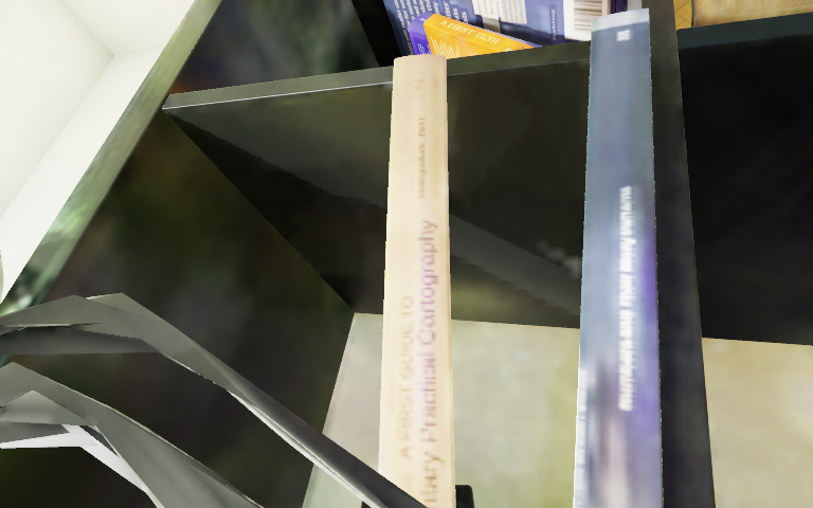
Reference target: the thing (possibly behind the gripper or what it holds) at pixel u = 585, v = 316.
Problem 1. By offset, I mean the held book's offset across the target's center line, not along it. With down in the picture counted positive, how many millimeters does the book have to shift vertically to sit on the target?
-12.1 mm
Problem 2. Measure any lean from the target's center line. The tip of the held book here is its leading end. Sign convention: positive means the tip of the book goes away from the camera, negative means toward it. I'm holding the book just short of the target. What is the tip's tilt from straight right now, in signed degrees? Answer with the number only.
16
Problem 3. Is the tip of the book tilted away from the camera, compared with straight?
Yes
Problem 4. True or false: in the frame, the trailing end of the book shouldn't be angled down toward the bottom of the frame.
True
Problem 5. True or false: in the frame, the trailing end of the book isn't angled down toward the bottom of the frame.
False
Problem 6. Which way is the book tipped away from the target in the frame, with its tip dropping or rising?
rising
